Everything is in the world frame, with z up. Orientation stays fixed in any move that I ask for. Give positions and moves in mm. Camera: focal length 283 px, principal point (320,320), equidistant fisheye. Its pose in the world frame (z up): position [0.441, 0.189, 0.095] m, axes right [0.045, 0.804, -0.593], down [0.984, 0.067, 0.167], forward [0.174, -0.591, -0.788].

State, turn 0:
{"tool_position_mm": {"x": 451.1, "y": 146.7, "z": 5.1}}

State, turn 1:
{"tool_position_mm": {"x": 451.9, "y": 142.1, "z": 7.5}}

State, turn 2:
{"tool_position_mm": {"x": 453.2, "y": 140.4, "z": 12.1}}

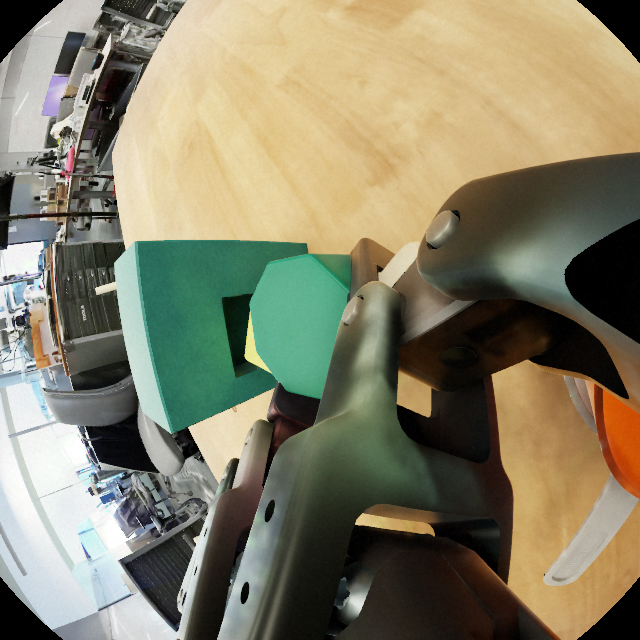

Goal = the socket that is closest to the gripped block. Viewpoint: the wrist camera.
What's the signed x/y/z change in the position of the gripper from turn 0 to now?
{"x": 2.1, "y": -6.3, "z": 7.0}
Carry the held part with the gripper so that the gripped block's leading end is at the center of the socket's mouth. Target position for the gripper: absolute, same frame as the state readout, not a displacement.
{"x": 465.6, "y": 98.4, "z": -7.3}
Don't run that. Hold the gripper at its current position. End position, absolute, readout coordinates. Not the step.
{"x": 453.2, "y": 140.4, "z": 12.1}
